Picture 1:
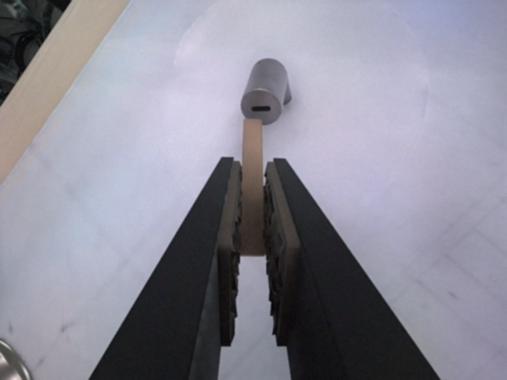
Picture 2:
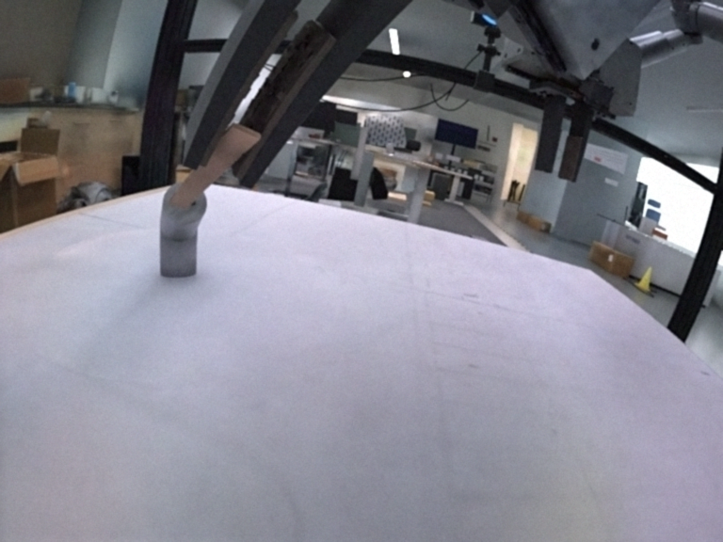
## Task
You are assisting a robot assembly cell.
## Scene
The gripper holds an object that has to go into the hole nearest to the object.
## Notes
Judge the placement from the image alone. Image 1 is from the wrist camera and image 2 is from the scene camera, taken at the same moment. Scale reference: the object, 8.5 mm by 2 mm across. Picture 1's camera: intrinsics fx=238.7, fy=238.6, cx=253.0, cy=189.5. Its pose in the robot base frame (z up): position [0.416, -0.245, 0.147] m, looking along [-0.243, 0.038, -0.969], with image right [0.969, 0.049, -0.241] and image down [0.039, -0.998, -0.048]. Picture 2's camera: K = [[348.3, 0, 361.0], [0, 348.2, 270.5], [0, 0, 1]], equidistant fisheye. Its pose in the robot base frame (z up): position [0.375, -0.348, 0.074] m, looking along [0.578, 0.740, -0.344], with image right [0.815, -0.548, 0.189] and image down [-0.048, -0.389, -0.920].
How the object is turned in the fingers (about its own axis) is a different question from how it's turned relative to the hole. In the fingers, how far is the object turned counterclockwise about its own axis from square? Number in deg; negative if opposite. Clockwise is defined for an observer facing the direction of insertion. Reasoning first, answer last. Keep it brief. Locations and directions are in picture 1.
Across its leading end, its midline runs from [243, 119] to [261, 120]
Square in the fingers, that would run from [243, 119] to [261, 119]
So it's rolled about 2° clockwise
=> -2
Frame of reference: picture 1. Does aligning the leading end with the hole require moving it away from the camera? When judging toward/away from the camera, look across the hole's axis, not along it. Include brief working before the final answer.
Picture 1: leading end at [252, 119], hole at [260, 108]
Picture 2: leading end at [177, 205], hole at [185, 202]
Let g be the gap along the axis, d the offset away from picture 1's camera, and s the offset to the right in picture 1
s ≈ -2.3 mm
In picture 1 it looks 5.5 mm out along the axis: 0.6 g + 0.8 d + 0.01 s = 5.5
In picture 2 it looks -2.0 mm out along the axis: 0.37 g - 0.92 d - 0.07 s = -2.0
Solving: g = 4.0 mm, d = 3.9 mm
=> No
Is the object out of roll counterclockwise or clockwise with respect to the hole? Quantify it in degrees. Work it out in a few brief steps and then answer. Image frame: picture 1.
Across its leading end, its midline runs from [243, 119] to [261, 120]
Matched to the hole, that would run from [243, 120] to [261, 118]
So it's rolled about 13° clockwise
=> Clockwise, 13°
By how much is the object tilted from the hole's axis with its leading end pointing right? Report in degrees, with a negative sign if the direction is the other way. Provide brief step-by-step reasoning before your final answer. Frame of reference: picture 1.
Leading end at [252, 119]
50 mm back along its center line: [252, 217]
If it were straight, that would be at [226, 213]
The difference has a component of 25.5 px right
At about 2.93 px/mm, that's 25.5 / 2.93 = 8.7 mm
Its back end leans asin(8.7 / 50) = 10° that way, so its leading end points left
=> -10
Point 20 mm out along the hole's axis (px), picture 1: [253, 139]
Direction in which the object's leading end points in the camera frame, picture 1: [0.00, -0.83, 0.55]
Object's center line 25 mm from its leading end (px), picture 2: [196, 183]
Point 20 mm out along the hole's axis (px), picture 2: [191, 182]
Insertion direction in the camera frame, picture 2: [-0.56, 0.18, 0.81]
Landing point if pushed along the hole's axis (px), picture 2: [176, 208]
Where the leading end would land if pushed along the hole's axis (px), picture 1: [254, 114]
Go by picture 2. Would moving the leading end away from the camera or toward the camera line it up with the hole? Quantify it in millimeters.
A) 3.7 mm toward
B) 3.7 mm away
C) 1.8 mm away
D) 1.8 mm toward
B
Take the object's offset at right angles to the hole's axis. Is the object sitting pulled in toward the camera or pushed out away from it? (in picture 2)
Pulled in toward the camera, 3.7 mm.
